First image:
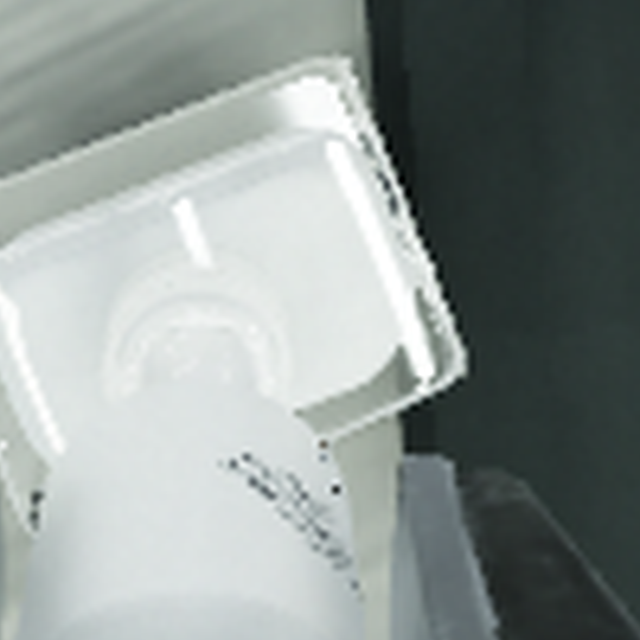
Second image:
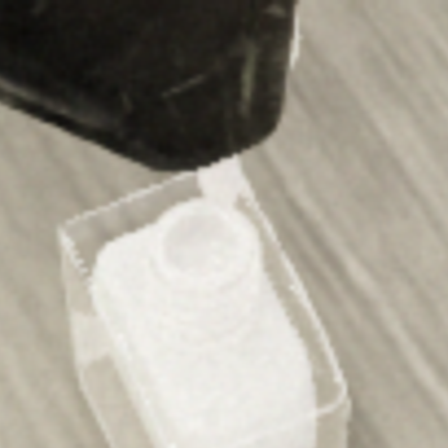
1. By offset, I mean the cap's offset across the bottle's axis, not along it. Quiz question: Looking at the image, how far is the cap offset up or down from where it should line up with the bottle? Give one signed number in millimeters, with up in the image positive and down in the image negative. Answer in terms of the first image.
+2.0 mm
